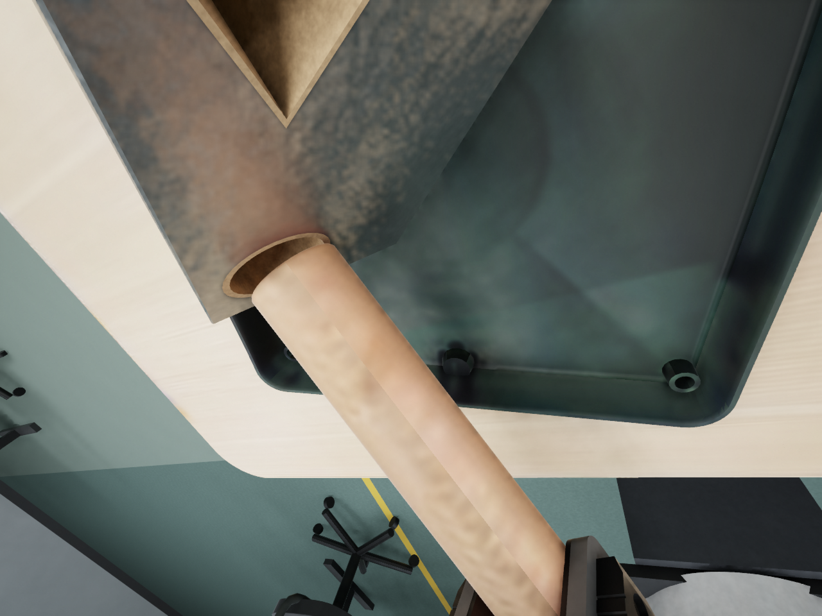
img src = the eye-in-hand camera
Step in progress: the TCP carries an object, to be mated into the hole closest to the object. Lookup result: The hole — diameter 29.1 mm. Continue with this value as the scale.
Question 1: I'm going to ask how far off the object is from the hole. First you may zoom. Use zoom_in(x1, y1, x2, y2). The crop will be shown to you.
zoom_in(90, 110, 580, 600)
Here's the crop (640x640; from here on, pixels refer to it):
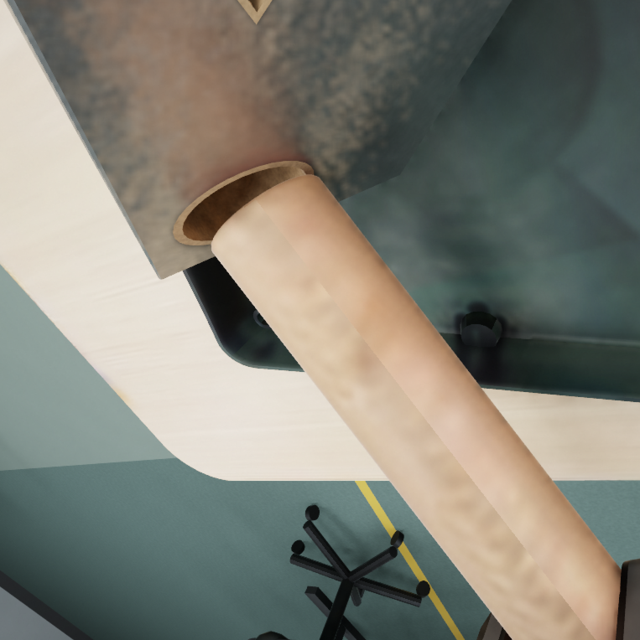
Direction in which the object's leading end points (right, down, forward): [-0.61, -0.79, -0.01]
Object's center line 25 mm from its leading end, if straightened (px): [322, 306]
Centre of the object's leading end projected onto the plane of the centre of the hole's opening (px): [258, 199]
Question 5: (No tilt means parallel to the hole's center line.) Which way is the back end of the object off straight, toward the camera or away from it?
Away from the camera, by 5°.
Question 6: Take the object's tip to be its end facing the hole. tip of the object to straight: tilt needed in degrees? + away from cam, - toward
+5°
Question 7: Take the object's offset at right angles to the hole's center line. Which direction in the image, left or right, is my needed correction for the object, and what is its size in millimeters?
Left, 2.5 mm
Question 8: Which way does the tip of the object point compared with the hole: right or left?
Left
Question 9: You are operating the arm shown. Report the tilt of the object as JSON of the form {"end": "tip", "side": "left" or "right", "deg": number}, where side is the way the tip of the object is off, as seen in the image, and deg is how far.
{"end": "tip", "side": "left", "deg": 7}
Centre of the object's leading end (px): [265, 211]
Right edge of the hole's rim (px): [306, 175]
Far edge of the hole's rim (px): [260, 223]
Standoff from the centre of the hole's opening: 3.3 mm
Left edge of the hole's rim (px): [186, 237]
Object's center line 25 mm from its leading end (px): [333, 300]
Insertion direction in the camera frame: [-0.53, -0.84, 0.10]
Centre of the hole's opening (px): [248, 205]
